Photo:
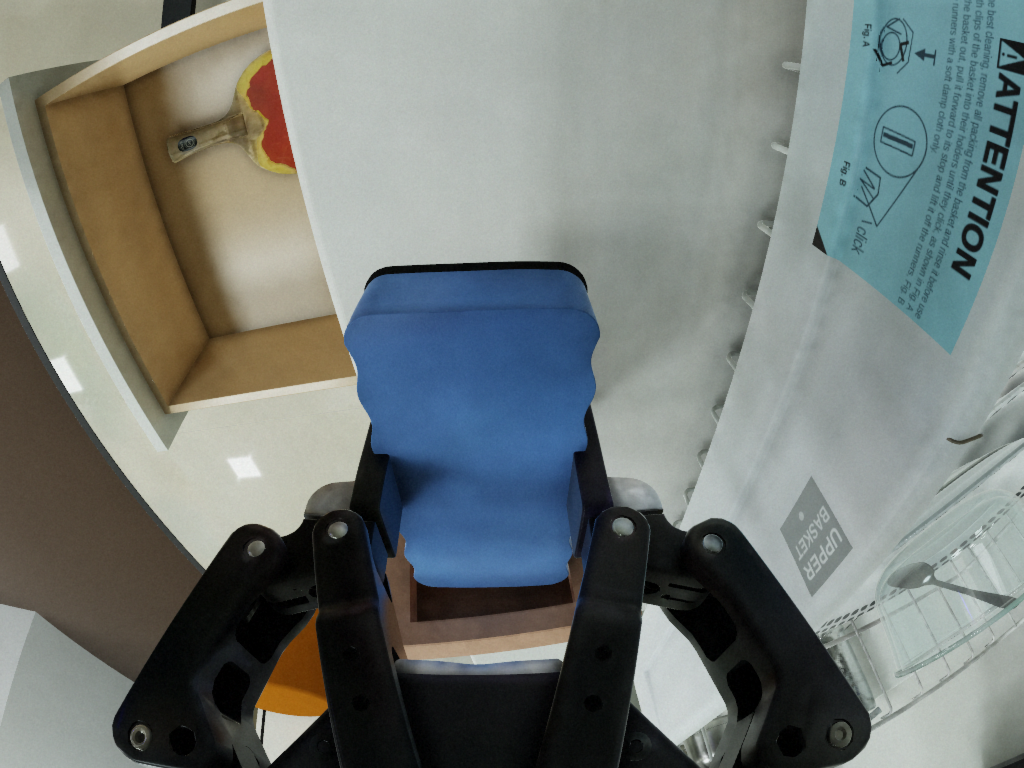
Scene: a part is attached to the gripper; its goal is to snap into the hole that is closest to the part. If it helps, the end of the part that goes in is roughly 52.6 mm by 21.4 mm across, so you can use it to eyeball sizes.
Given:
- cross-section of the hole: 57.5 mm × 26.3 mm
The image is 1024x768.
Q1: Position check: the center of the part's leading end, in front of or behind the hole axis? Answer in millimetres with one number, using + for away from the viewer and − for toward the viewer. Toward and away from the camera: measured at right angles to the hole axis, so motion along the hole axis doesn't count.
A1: 6.4
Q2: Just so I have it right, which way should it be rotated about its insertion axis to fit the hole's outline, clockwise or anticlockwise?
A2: Anticlockwise
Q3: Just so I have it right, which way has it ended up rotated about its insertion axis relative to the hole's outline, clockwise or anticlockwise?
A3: Clockwise
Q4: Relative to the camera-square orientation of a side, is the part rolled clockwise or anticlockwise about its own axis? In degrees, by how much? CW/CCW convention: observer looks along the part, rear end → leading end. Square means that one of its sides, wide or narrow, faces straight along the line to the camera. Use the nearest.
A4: clockwise, 4°
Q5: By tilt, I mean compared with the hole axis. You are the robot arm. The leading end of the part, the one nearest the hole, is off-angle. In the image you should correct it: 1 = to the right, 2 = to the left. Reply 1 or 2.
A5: 1
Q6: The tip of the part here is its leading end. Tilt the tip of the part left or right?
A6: Right
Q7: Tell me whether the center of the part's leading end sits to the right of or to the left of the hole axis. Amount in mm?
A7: right, 3.0 mm
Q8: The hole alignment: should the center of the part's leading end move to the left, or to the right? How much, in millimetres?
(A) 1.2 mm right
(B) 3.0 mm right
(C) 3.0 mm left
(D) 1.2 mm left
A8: C
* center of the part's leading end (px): (492, 561)
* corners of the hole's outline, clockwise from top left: (409, 559), (563, 539), (577, 601), (409, 623)
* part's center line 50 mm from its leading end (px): (484, 468)
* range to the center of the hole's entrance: 17.6 cm
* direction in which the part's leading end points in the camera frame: [0.01, 0.79, 0.61]
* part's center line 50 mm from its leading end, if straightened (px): (471, 470)
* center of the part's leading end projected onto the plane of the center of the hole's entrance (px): (493, 565)
